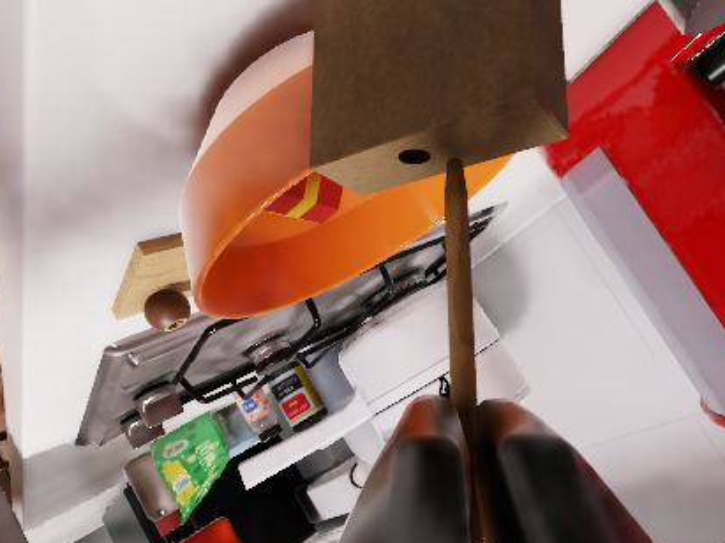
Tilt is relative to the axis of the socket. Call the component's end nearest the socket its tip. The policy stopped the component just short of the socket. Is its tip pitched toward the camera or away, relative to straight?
Its tip is pitched away from the camera.
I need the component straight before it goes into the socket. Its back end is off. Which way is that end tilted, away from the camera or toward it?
Toward the camera.
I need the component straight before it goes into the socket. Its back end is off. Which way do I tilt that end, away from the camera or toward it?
Away from the camera.
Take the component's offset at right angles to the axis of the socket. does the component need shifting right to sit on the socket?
no
